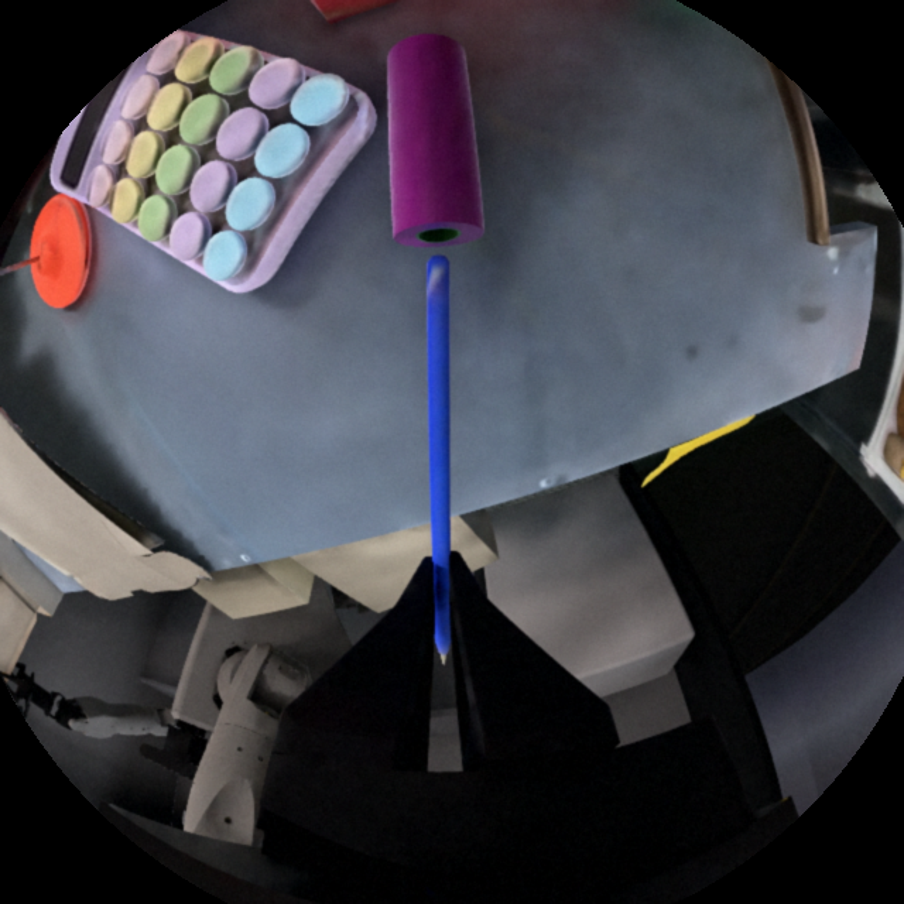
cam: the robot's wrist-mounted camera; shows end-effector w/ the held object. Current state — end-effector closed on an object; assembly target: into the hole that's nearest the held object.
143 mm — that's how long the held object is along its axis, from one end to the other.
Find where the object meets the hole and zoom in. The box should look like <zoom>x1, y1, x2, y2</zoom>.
<zoom>350, 160, 540, 350</zoom>
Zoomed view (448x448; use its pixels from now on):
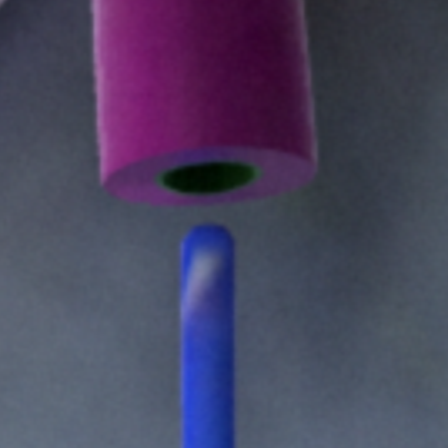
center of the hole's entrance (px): (209, 179)
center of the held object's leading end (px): (208, 225)
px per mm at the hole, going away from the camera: 2.8
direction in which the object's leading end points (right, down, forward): [0.00, -0.95, -0.31]
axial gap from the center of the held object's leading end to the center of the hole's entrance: 2.6 mm
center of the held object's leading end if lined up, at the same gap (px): (211, 203)
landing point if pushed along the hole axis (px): (206, 203)
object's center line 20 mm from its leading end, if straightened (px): (220, 401)
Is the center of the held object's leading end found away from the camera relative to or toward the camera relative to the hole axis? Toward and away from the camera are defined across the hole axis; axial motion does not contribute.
away
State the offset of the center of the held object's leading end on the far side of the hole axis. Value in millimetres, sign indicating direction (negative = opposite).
9.8
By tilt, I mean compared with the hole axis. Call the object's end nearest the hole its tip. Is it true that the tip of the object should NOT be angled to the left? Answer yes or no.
no
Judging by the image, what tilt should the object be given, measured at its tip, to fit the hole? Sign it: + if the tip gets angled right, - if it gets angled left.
-4°
